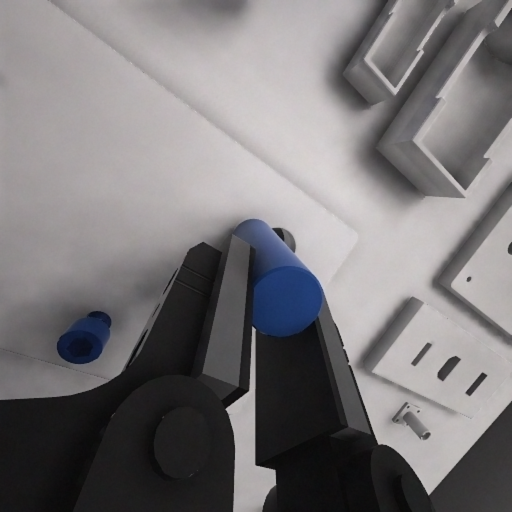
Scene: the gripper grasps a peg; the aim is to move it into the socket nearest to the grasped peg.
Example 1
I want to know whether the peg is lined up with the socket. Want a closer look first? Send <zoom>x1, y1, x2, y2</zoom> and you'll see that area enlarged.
<zoom>180, 160, 350, 330</zoom>
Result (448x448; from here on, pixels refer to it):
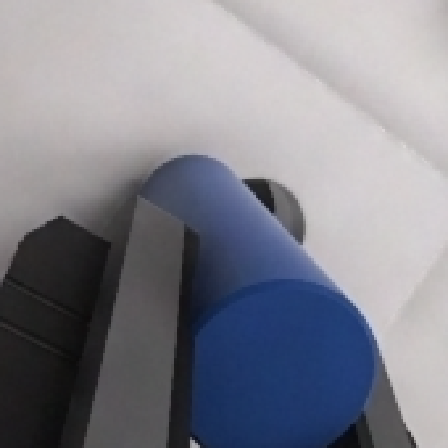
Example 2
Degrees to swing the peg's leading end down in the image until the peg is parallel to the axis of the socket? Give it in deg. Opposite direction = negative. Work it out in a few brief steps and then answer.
Leading end at (192, 209)
30 mm back along its center line: (230, 286)
If it were straight, that would be at (255, 273)
The difference has a component of 11.5 px down in the image
At about 9.12 px/mm, that's 11.5 / 9.12 = 1.3 mm
Its tail end leans asin(1.3 / 30) = 2° that way, so its leading end points up in the image
Final answer: +2
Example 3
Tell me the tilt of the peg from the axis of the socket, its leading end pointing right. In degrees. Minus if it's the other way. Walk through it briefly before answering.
Leading end at (192, 209)
30 mm back along its center line: (230, 286)
If it were straight, that would be at (255, 273)
The difference has a component of 24.5 px left
At about 9.29 px/mm, that's 24.5 / 9.29 = 2.6 mm
Its tail end leans asin(2.6 / 30) = 5° that way, so its leading end points right
Final answer: +5
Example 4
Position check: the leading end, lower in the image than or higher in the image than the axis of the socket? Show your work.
Leading end at (192, 209), socket at (252, 233)
Gap along the axis ≈ 1.5 mm
Pushed straight in, it lands at (190, 206)
Its miss has a component of 30.8 px up in the image
Scale that way ≈ 6.37 px/mm
Offset = 30.8 / 6.37 = 4.8 mm
Final answer: higher
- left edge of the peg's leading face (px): (136, 210)
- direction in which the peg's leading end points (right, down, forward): [-0.14, -0.33, 0.93]
